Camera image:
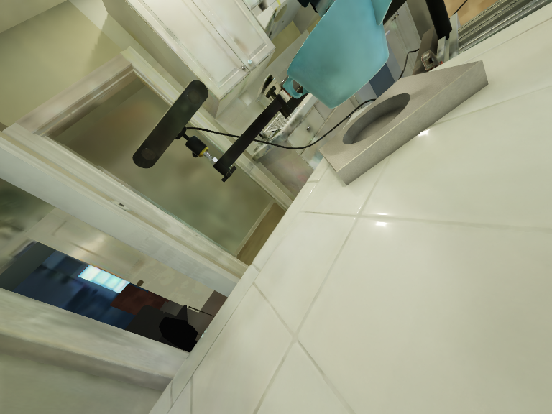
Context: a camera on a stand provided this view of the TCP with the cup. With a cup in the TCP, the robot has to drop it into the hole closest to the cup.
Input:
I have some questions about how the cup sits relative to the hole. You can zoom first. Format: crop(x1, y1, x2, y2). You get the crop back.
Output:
crop(280, 0, 490, 210)
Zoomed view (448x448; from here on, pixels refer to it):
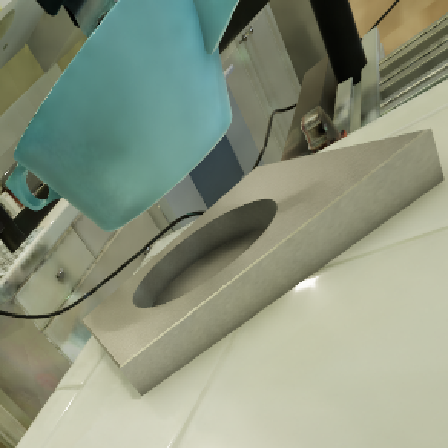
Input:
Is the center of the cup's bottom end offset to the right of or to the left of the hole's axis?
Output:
Right
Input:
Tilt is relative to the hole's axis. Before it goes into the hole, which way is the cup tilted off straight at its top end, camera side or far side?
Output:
Far side
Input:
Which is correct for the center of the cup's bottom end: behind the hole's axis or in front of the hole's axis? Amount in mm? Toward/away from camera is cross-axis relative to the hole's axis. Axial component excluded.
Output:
Hard to tell from this view: somewhere between 7.0 mm in front and 4.0 mm behind. A closer look or another angle would help.
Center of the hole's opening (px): (195, 256)
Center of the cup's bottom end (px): (162, 182)
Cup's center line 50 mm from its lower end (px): (108, 90)
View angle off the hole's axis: 70°
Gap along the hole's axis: 44.0 mm
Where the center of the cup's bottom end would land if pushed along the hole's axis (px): (202, 250)
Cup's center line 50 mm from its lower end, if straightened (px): (108, 90)
